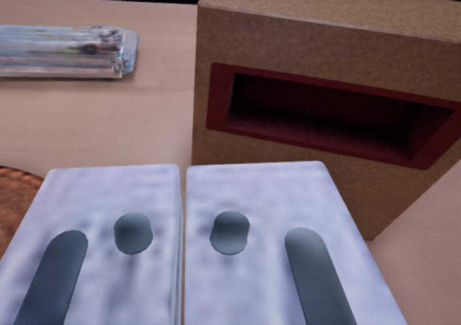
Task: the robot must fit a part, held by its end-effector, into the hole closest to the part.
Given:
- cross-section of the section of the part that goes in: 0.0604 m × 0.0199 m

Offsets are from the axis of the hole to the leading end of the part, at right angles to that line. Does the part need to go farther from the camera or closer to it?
Farther from the camera, by 3.7 mm.
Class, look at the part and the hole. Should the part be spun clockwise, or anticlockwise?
clockwise
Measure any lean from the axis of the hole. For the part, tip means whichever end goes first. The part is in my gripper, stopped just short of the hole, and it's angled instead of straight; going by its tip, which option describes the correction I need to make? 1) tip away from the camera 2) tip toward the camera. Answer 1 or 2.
2
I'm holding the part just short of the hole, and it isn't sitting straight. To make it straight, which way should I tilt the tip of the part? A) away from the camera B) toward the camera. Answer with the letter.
B
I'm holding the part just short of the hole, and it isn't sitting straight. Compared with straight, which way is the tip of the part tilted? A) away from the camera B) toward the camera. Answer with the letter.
A
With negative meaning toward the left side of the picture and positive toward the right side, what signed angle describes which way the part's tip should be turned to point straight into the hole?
+15°
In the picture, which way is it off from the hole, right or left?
left
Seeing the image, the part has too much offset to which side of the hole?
The left
